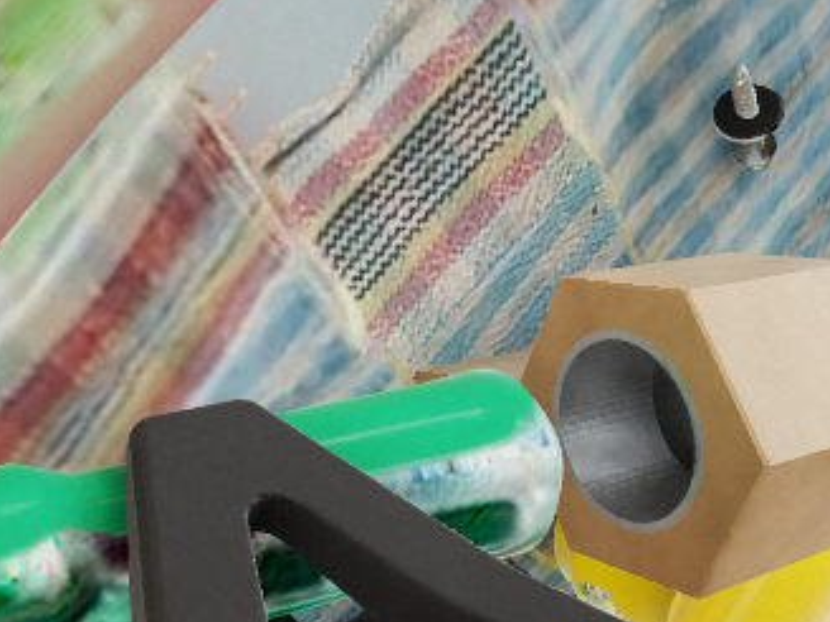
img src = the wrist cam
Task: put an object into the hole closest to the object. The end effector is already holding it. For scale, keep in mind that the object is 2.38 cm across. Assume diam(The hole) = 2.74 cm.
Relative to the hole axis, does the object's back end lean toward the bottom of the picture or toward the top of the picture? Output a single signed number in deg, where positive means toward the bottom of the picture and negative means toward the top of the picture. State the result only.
-1
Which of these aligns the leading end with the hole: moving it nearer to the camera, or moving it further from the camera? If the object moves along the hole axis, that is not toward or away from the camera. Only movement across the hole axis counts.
Further
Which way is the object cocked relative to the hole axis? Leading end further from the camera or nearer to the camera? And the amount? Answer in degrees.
Further, 3°
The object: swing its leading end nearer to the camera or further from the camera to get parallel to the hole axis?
Nearer
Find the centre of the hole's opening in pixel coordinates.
(622, 430)
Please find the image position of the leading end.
(522, 453)
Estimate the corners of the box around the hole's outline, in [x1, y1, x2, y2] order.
[559, 339, 695, 523]
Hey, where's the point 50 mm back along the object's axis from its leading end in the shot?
(180, 529)
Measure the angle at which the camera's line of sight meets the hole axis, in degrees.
46°
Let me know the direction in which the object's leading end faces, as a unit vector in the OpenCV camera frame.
[0.81, -0.04, 0.58]
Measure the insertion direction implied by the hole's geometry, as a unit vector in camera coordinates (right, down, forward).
[0.84, -0.08, 0.54]
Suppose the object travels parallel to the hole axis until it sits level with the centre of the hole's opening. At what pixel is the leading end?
(658, 419)
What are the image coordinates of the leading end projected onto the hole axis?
(488, 464)
